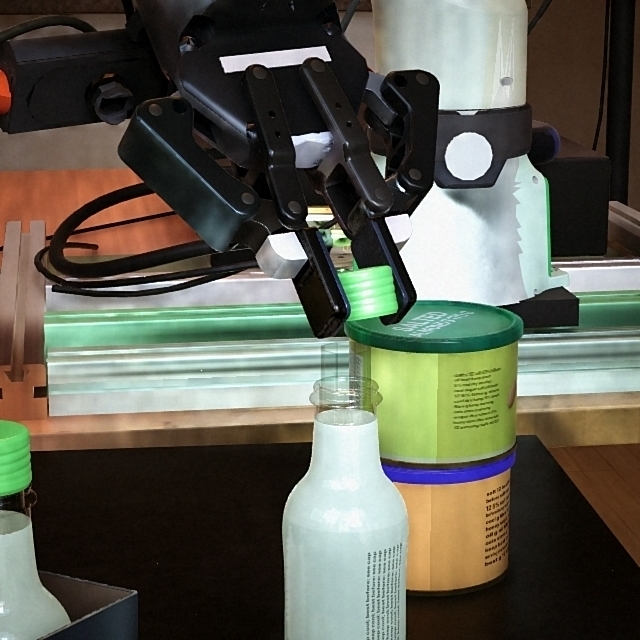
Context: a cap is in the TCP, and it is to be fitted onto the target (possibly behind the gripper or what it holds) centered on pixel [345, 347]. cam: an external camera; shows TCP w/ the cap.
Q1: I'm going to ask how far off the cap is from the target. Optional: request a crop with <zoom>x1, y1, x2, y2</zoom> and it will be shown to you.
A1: <zoom>270, 230, 430, 390</zoom>
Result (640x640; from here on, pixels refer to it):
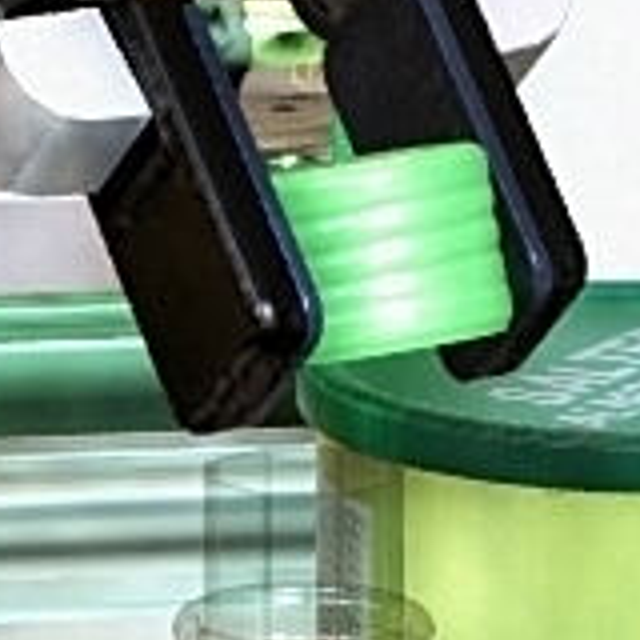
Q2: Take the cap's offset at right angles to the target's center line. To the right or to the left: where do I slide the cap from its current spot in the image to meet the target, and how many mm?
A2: To the left, 7.2 mm
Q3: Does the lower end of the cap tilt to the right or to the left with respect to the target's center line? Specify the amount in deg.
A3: right, 9°
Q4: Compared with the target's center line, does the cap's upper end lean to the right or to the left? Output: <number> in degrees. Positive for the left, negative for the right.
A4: +9
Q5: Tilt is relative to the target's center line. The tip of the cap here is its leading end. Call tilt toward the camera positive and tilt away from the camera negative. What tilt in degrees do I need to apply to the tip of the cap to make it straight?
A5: -10°
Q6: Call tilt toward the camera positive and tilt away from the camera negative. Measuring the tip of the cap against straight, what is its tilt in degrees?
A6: +10°
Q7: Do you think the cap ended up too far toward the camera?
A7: Yes
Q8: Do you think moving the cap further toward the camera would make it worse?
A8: Yes
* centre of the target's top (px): (303, 471)
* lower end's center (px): (380, 348)
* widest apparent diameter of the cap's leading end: 273 px
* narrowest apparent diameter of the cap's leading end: 13 px
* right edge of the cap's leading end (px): (515, 326)
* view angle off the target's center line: 76°
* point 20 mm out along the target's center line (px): (304, 265)
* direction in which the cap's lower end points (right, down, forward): [0.16, 0.99, 0.05]
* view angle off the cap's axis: 87°
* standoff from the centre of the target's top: 13.6 mm
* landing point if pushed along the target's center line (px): (379, 489)
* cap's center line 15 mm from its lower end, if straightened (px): (381, 191)
